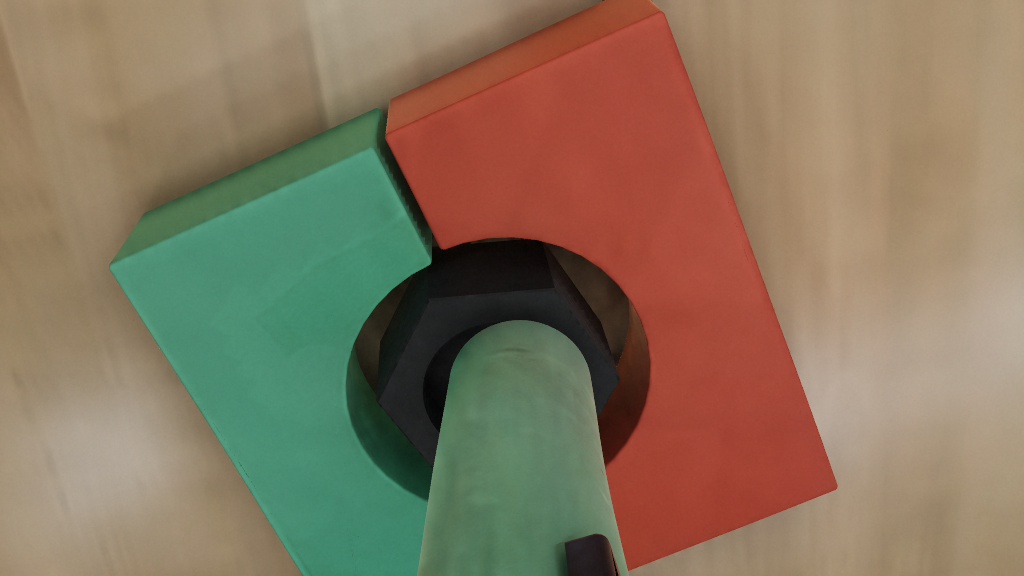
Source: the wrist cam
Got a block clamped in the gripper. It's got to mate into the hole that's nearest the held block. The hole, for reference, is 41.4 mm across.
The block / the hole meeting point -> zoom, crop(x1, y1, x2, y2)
crop(290, 126, 740, 576)
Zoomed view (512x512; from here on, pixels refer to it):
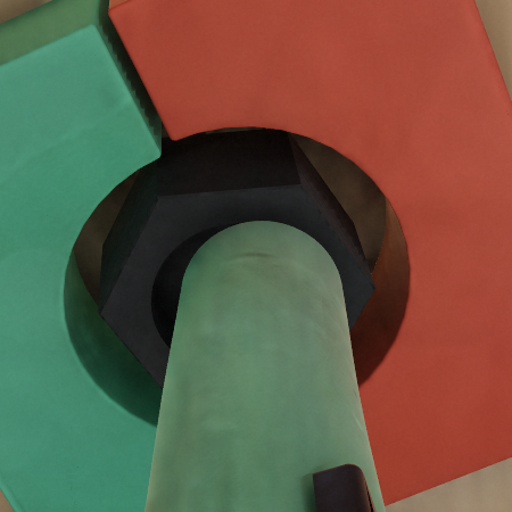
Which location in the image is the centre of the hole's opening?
(237, 301)
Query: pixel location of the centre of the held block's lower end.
(261, 295)
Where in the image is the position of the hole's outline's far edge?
(248, 374)
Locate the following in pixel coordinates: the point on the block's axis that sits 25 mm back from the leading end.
(262, 338)
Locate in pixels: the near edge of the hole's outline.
(225, 224)
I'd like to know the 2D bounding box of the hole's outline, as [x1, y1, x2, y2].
[151, 223, 323, 375]
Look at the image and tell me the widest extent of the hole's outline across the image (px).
173
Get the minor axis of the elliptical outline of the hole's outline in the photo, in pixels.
151
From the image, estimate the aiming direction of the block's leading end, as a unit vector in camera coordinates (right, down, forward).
[0.01, -0.28, 0.96]
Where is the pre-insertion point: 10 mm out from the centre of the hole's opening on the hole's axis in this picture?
(240, 322)
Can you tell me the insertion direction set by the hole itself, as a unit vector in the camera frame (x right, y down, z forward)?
[-0.07, -0.40, 0.91]
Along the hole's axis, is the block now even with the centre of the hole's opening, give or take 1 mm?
no
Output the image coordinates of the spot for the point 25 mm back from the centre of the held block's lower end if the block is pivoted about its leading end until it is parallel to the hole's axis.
(271, 351)
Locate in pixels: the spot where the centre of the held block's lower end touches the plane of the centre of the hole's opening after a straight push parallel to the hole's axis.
(258, 274)
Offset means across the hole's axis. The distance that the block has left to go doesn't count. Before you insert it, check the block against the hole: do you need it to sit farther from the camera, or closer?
Farther
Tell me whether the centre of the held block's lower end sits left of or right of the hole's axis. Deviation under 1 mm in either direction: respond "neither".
right
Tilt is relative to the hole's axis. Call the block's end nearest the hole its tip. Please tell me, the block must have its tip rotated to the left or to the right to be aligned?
To the left.
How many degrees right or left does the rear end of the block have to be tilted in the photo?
3° right.
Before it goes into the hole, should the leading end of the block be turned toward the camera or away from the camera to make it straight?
toward
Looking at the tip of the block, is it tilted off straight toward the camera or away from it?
Away
